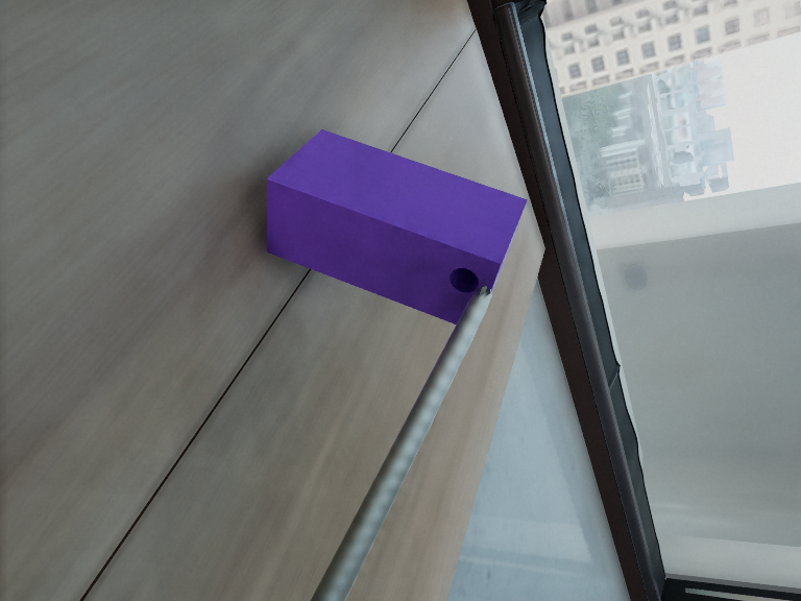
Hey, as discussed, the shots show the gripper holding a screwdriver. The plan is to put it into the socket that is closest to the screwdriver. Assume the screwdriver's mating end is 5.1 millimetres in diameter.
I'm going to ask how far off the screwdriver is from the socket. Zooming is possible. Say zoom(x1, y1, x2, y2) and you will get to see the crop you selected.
zoom(420, 230, 560, 370)
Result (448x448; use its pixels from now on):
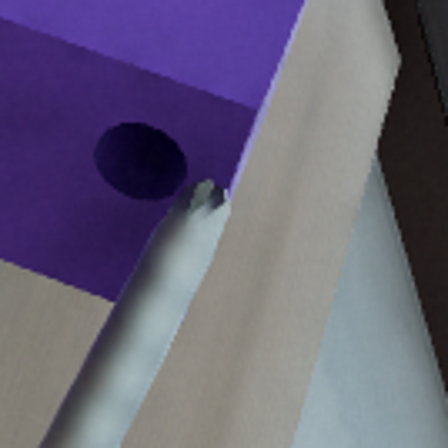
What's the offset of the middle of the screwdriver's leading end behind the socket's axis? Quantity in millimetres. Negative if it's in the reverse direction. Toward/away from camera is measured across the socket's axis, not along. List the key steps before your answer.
Leading end at (212, 186), socket at (140, 162)
Gap along the axis ≈ 3.4 mm
Pushed straight in, it lands at (222, 162)
Its miss has a component of 32.1 px toward the viewer
Scale that way ≈ 9.12 px/mm
Offset = 32.1 / 9.12 = 3.5 mm
Answer: -3.5
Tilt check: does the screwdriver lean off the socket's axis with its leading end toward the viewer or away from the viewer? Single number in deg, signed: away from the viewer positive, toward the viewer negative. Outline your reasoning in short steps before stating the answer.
If it were straight, the screwdriver would be seen about 40° from end-on
It's seen about 42° from end-on
Its back end leans 42 - 40 = 2° away from the viewer, so its leading end points toward the viewer
Answer: -2
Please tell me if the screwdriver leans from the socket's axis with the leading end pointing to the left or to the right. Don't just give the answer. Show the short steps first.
Leading end at (212, 186)
30 mm back along its center line: (84, 433)
If it were straight, that would be at (109, 432)
The difference has a component of 22.1 px to the left
At about 14.05 px/mm, that's 22.1 / 14.05 = 1.6 mm
Its back end leans asin(1.6 / 30) = 3° that way, so its leading end points to the right
Answer: Right
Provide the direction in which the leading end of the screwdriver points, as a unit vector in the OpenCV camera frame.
[0.41, -0.61, 0.68]
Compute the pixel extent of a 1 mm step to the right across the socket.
11.7
